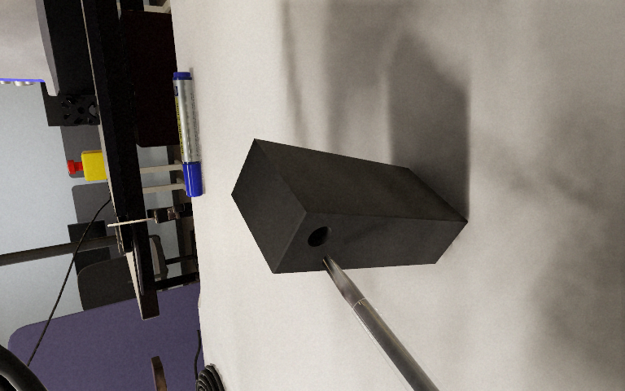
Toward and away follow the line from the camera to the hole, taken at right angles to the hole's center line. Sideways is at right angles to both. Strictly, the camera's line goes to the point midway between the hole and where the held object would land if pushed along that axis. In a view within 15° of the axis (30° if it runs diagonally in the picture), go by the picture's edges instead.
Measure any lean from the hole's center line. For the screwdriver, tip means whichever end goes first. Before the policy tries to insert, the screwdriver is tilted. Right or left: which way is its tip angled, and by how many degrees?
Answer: Left, 3 degrees
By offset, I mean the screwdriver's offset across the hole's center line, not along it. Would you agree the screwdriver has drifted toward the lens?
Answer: No
